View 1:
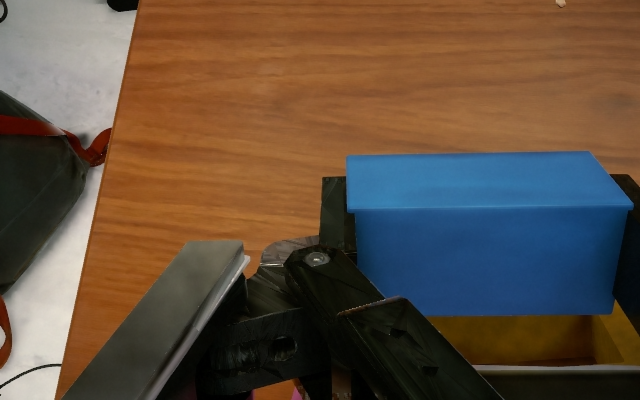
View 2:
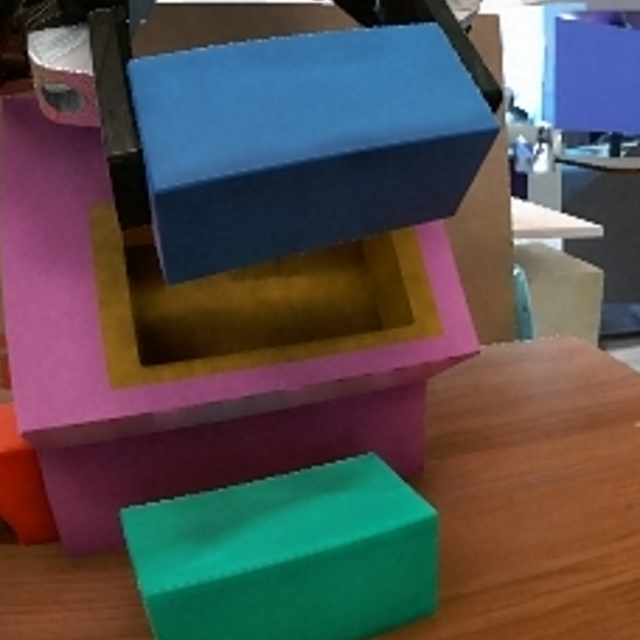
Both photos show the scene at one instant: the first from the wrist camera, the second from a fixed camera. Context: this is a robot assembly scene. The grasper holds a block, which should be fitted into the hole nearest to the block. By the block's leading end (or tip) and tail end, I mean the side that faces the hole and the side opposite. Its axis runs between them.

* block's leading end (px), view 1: (469, 282)
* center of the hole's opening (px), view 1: (480, 339)
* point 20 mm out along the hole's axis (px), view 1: (473, 269)
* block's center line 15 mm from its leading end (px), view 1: (473, 228)
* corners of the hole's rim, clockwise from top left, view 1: (365, 320), (591, 301), (625, 362), (357, 381)
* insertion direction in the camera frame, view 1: [0.15, 0.95, 0.27]
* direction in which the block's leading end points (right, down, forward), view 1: [0.03, 0.89, 0.45]
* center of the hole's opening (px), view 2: (271, 273)
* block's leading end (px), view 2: (297, 190)
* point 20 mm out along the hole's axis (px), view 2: (296, 237)
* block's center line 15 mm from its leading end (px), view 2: (306, 141)
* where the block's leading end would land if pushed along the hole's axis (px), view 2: (271, 232)
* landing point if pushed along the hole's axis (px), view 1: (477, 358)
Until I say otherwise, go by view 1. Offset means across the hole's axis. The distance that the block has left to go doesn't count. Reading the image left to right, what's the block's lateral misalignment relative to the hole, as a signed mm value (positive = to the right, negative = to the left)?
-1.4 mm
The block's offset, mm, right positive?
-1.4 mm
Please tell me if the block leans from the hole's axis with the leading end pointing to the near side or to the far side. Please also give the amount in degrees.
10 degrees to the far side
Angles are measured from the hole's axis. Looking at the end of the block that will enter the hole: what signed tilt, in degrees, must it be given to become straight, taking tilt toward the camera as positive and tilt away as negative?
10°
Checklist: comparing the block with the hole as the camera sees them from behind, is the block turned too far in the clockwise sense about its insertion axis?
No
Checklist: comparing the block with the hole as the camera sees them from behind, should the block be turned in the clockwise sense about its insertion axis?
Yes
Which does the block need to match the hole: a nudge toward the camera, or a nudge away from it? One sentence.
It needs a nudge away from the camera.
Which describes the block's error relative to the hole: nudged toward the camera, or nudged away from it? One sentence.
It's nudged toward the camera.
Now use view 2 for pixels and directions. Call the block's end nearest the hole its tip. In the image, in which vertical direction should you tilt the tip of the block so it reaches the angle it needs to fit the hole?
Up
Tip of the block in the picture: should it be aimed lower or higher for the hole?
higher
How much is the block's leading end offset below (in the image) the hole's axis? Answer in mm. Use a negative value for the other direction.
-9.8
